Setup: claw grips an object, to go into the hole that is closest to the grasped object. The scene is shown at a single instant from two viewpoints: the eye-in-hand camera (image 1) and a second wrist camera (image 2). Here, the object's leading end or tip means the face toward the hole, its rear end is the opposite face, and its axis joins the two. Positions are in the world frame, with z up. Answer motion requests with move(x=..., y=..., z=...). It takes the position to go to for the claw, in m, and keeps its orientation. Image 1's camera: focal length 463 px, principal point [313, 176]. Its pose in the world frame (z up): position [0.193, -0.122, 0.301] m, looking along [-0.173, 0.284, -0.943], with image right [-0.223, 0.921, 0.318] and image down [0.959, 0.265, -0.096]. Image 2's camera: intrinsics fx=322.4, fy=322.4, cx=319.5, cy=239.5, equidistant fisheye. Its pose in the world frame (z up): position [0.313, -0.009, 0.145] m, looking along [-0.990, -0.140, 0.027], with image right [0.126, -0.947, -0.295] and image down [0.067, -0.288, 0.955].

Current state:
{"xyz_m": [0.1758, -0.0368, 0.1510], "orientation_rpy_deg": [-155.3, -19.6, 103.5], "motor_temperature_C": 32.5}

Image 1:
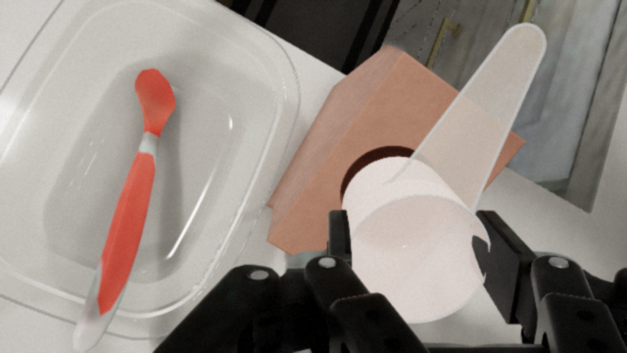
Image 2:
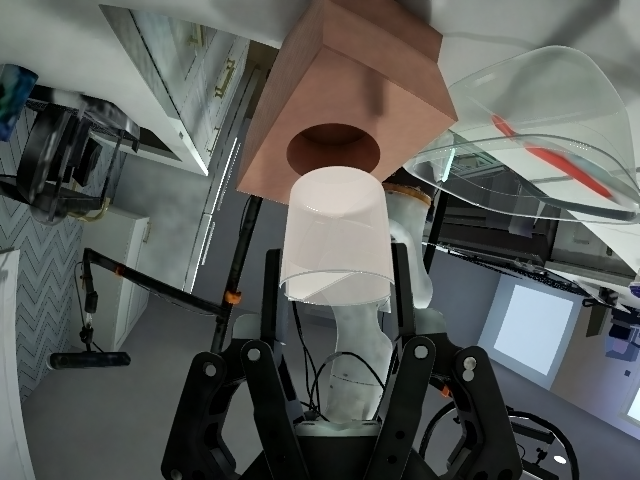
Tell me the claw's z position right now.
0.1510
